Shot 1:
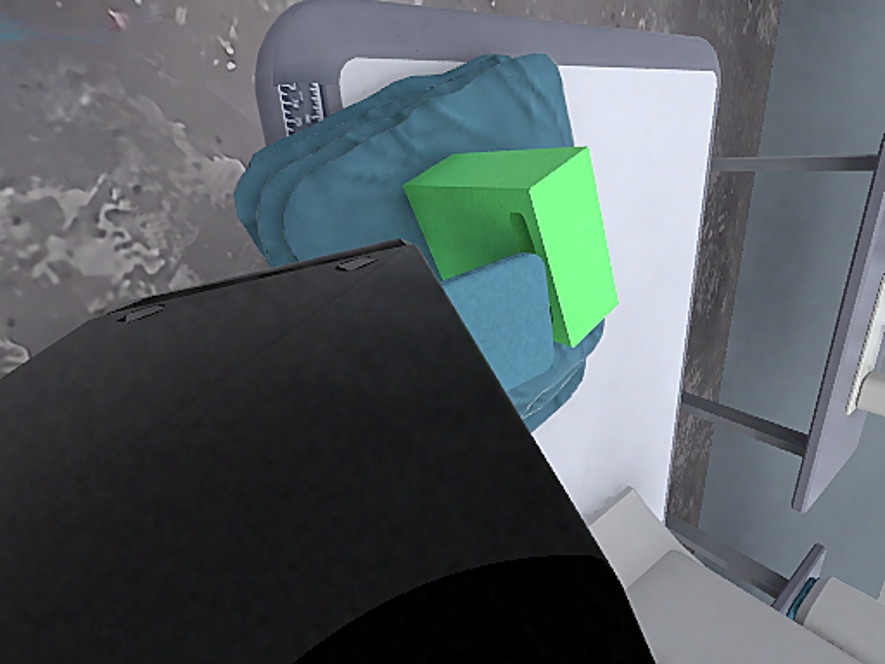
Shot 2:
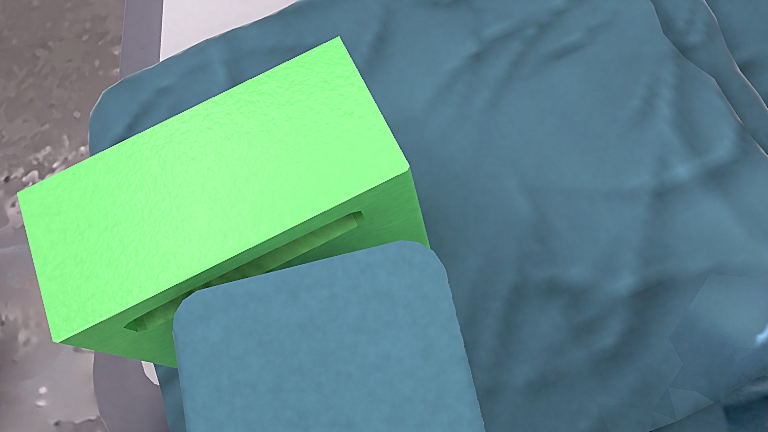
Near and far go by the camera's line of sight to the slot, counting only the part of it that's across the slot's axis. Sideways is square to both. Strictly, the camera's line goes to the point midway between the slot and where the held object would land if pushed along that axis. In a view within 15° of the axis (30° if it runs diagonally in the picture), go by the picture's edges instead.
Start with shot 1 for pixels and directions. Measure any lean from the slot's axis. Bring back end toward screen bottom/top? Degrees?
Toward screen bottom, 15°
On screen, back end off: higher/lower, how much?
Higher, 15°
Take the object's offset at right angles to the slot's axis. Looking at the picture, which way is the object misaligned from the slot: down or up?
Down
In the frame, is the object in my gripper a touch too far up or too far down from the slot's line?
down
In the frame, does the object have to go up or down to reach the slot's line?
It has to go up in the frame.
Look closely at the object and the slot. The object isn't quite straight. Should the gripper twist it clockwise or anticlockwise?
clockwise
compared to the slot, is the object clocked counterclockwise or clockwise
counterclockwise
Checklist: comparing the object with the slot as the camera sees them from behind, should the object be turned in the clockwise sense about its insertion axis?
Yes
